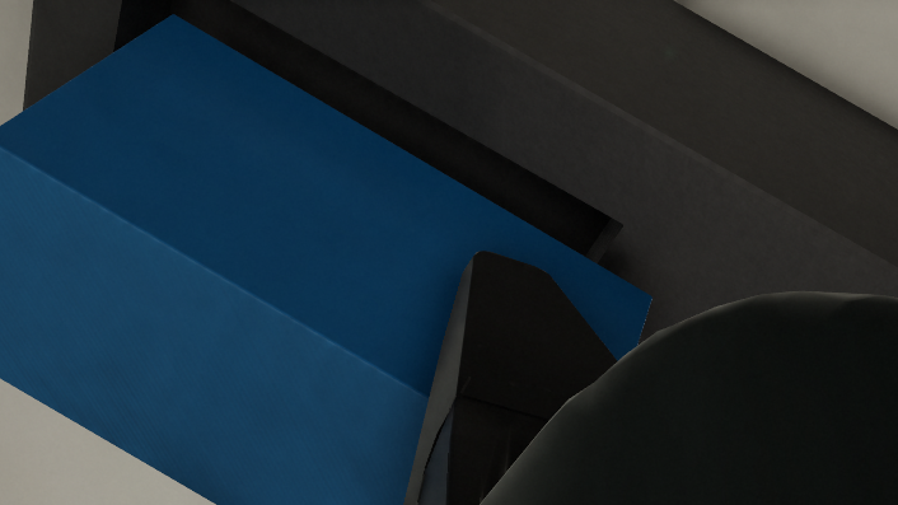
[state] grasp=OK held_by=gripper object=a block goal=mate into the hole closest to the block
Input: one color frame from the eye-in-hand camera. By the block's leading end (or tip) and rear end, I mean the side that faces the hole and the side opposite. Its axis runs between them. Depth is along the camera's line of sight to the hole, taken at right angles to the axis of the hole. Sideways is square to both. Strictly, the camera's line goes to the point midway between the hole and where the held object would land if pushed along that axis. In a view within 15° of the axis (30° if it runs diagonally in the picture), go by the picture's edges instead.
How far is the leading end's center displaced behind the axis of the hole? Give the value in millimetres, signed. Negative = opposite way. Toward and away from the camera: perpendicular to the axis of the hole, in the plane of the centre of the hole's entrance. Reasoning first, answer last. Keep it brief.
Leading end at [368, 248], hole at [338, 184]
Gap along the axis ≈ 6.0 mm
Pushed straight in, it lands at [383, 227]
Its miss has a component of 7.5 px away from the viewer
Scale that way ≈ 4.59 px/mm
Offset = 7.5 / 4.59 = 1.6 mm
So: 1.6
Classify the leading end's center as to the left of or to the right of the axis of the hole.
Right
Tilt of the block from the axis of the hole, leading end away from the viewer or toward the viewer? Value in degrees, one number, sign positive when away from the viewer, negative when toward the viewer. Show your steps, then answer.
If it were straight, the block would be seen about 45° from end-on
It's seen about 41° from end-on
Its rear end leans 45 - 41 = 4° toward the viewer, so its leading end points away from the viewer
So: 4
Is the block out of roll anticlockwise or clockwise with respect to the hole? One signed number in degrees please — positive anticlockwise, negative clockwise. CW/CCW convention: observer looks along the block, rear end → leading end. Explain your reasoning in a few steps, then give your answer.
Across its leading end, its midline runs from [146, 118] to [588, 378]
Matched to the hole, that would run from [145, 119] to [590, 377]
So it's rolled about 1° clockwise
So: -1
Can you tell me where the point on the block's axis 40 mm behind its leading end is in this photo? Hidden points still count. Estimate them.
[242, 417]
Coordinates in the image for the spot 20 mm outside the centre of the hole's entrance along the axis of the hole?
[280, 258]
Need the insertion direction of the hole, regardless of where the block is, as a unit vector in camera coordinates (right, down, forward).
[0.32, -0.60, 0.74]
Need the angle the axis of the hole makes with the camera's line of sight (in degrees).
43 degrees
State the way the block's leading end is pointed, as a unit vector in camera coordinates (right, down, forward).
[0.31, -0.55, 0.77]
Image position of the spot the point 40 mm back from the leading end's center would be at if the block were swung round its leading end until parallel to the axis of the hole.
[242, 429]
